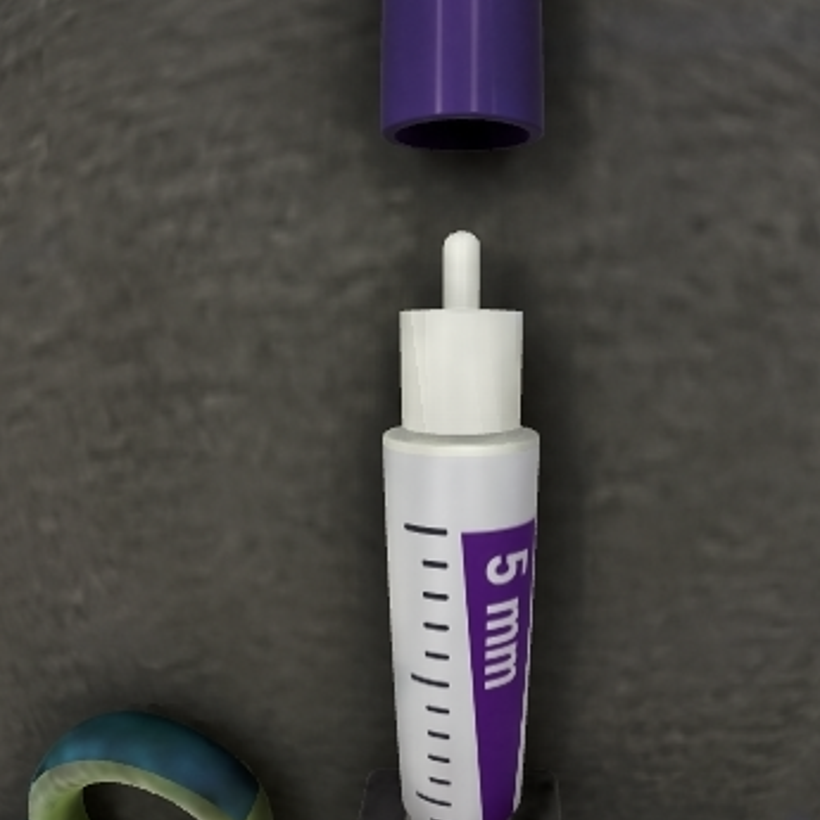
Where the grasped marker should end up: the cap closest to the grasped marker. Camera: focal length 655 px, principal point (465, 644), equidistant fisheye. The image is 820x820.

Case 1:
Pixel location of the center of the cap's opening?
(462, 135)
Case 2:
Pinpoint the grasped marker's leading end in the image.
(461, 231)
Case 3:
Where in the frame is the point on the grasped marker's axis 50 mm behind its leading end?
(461, 699)
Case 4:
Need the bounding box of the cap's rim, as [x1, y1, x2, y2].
[395, 119, 530, 149]
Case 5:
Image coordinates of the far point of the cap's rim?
(462, 150)
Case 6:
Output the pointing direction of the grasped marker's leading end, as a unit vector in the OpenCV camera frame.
[0.00, -0.88, -0.47]
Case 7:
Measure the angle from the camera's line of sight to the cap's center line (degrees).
76°
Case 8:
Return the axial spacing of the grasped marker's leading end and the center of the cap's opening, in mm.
10 mm
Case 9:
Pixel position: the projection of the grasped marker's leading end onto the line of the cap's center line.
(462, 232)
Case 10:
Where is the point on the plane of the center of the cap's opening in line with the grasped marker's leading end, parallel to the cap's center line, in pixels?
(461, 132)
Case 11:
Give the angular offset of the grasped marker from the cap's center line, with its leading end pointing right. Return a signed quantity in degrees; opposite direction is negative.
0
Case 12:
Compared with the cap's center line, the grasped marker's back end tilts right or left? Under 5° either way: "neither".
neither
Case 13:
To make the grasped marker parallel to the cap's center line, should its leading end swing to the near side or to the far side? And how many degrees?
near side, 2°
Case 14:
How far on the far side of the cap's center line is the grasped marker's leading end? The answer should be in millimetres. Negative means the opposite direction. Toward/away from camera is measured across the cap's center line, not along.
-2
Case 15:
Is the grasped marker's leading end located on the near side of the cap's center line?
yes
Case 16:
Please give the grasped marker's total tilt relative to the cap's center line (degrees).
2°
